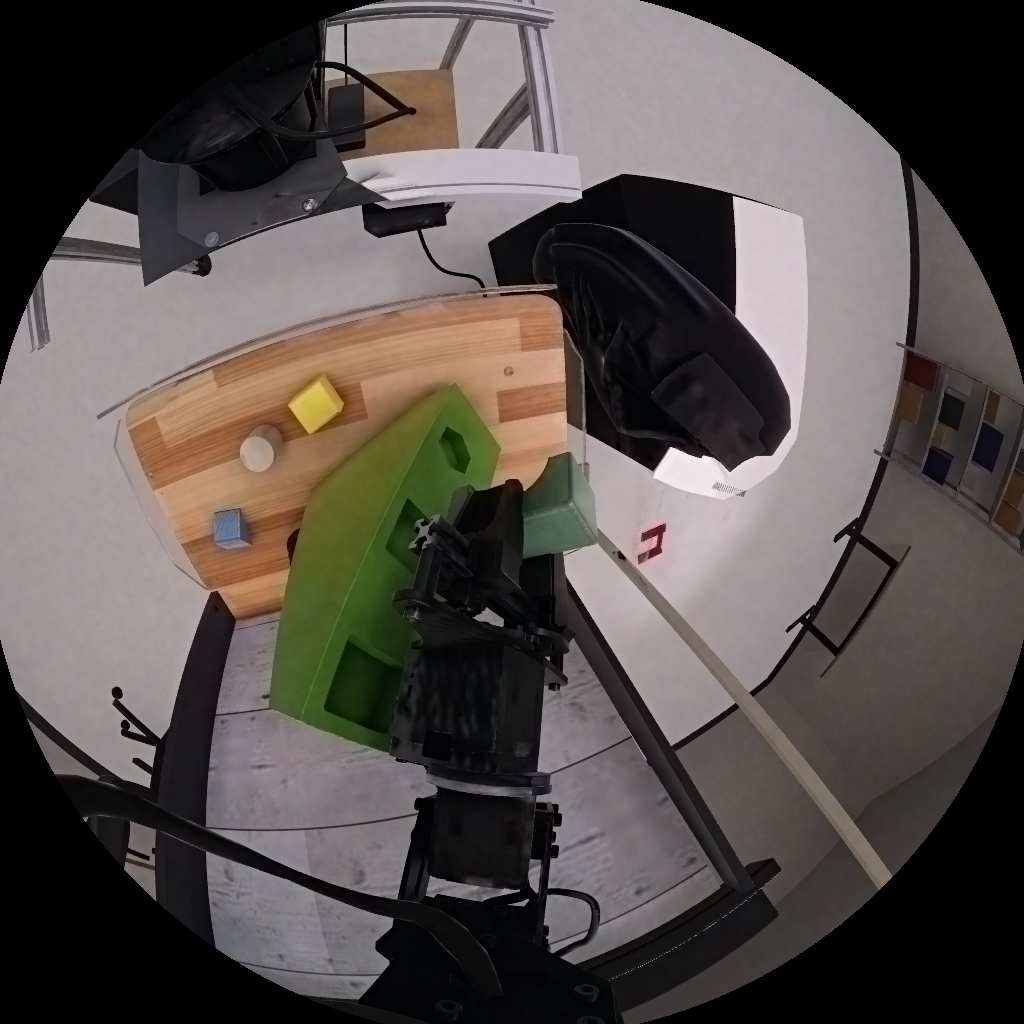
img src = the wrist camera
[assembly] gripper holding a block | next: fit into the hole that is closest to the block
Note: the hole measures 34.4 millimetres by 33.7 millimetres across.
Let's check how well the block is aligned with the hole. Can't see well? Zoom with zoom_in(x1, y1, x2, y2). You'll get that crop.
zoom_in(290, 360, 590, 660)
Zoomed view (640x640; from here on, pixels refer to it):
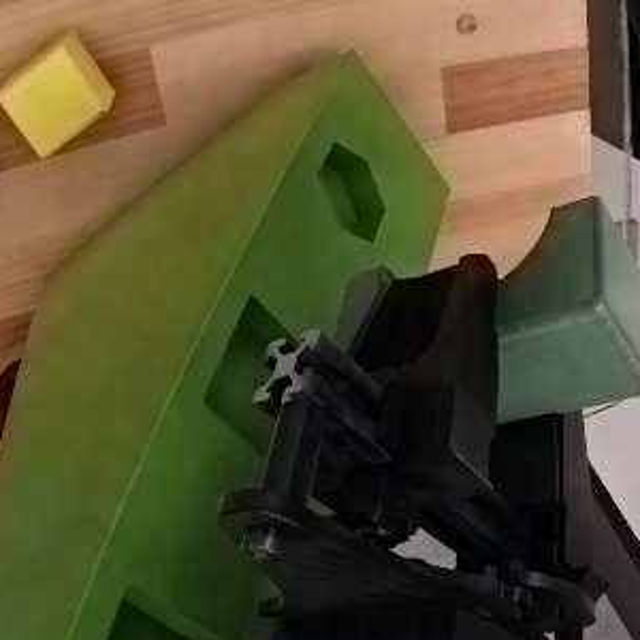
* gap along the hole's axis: 26.2 mm
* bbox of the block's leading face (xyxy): [317, 275, 415, 449]
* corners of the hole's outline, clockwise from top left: (251, 292), (333, 379), (298, 486), (201, 402)
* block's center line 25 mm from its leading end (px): (466, 336)
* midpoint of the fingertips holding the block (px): (491, 326)
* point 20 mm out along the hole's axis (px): (337, 372)
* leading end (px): (371, 363)
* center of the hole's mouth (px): (273, 389)
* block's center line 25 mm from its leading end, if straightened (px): (466, 337)
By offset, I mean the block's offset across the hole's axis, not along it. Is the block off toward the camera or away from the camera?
away from the camera
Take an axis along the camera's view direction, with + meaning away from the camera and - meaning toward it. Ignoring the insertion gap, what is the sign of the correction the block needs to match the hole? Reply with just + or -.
-
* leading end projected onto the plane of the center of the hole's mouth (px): (286, 386)
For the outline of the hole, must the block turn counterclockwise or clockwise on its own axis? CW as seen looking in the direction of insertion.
clockwise
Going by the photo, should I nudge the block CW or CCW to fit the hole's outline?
Nudge it 5.1° CW.
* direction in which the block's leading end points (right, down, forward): [-0.87, 0.25, 0.43]
